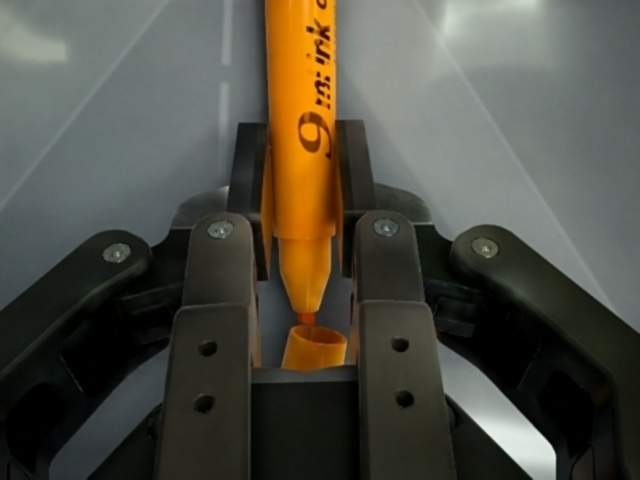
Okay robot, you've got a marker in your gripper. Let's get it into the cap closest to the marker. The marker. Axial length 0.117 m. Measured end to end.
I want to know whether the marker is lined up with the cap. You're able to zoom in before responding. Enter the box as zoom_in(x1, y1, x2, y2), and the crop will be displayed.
zoom_in(230, 210, 380, 360)
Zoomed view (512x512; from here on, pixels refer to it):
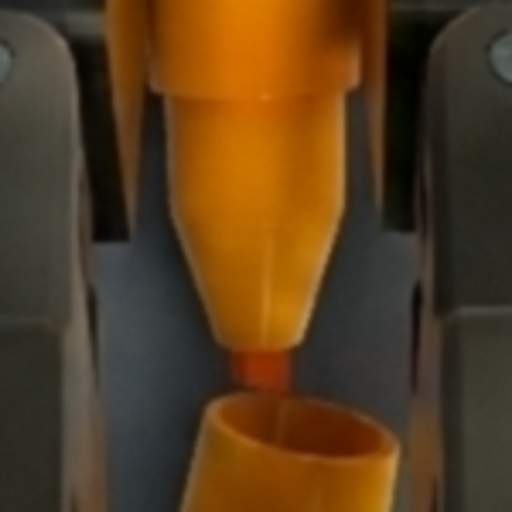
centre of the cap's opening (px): (302, 426)
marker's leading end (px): (265, 398)
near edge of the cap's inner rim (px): (298, 453)
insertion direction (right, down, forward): [-0.18, 0.97, 0.13]
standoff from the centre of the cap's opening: 1.1 mm
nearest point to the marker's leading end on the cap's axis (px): (304, 413)
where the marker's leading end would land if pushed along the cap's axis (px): (263, 410)
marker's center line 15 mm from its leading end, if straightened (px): (299, 222)
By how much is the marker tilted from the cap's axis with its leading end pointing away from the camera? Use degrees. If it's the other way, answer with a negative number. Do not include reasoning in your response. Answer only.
1.4
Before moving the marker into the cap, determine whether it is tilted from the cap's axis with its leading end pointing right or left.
right
